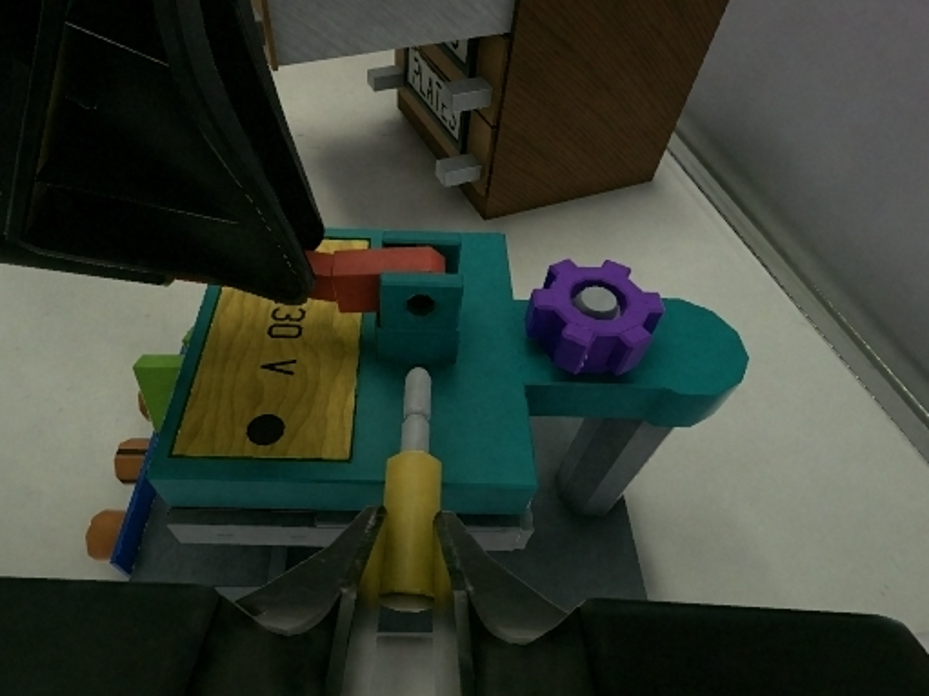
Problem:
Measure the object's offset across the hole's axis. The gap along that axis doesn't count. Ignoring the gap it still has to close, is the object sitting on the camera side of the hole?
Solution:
No
